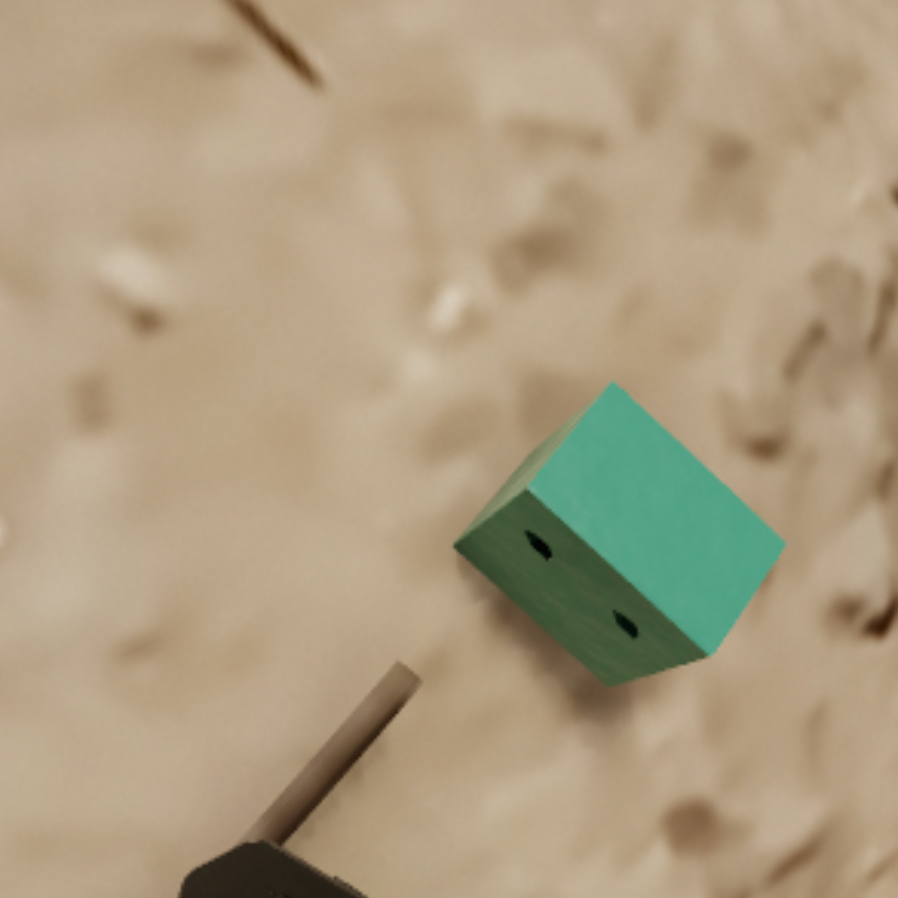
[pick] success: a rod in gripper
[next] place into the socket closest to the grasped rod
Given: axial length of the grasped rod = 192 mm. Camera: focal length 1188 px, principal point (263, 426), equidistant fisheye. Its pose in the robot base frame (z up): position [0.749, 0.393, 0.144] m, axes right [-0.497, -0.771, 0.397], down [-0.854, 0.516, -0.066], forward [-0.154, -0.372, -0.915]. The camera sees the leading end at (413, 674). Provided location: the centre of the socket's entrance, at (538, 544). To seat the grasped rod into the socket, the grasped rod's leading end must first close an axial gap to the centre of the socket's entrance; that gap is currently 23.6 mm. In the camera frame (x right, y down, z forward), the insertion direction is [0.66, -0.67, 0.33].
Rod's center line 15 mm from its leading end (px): (331, 768)
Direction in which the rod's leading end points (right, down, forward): [0.66, -0.70, 0.25]
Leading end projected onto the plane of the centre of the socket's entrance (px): (527, 535)
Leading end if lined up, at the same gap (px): (424, 683)
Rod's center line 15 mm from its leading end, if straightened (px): (332, 767)

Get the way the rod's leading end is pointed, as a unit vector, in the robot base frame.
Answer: [0.23, -0.97, 0.08]

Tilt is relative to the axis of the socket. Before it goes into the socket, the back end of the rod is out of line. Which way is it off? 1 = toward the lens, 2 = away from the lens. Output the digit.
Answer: 2

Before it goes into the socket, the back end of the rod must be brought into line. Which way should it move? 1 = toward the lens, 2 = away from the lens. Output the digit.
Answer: 1

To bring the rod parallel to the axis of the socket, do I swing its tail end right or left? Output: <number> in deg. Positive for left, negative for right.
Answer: 0

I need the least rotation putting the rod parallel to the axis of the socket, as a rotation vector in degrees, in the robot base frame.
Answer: [5, 1, -2]

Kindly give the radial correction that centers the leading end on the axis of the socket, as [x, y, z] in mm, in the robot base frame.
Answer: [-1.5, -0.3, 0.8]
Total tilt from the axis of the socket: 5°
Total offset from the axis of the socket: 1.7 mm
